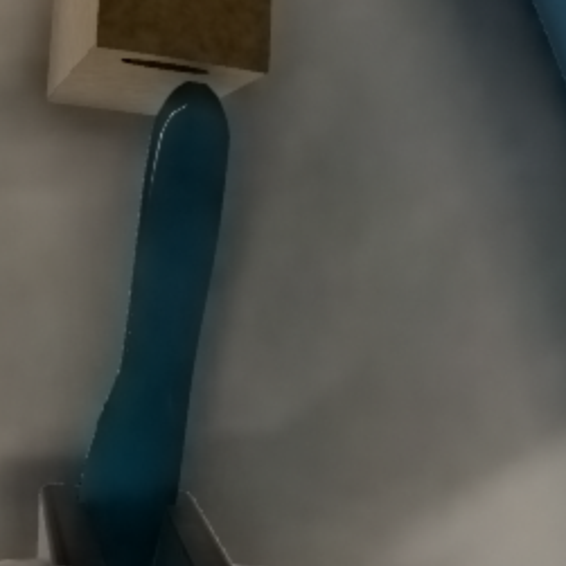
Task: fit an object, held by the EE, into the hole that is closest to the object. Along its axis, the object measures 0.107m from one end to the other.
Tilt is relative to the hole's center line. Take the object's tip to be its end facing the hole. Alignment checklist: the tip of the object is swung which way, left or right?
right

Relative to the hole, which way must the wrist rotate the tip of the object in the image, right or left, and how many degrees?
Left, 2.5 degrees

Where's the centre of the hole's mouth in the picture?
[165, 66]

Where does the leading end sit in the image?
[196, 82]

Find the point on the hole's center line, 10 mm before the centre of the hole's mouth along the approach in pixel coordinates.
[161, 130]

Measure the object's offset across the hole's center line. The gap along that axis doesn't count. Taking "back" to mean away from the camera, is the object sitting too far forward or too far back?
too far back

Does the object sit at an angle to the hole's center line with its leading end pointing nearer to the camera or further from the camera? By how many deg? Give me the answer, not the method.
10.7 deg nearer

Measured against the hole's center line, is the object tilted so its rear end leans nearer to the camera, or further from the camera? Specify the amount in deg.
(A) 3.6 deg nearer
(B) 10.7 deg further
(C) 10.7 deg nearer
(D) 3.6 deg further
B

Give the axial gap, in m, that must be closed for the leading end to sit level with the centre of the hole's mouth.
0.001 m

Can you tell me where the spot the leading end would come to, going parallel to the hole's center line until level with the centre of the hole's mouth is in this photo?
[197, 75]

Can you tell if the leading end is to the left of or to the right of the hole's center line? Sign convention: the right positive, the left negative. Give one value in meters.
0.005

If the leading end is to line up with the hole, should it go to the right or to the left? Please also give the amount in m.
0.005 m left

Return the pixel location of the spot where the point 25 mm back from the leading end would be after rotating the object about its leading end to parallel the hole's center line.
[185, 241]

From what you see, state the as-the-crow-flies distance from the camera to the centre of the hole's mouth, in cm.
14.7 cm

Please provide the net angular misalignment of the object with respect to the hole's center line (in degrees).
11.0
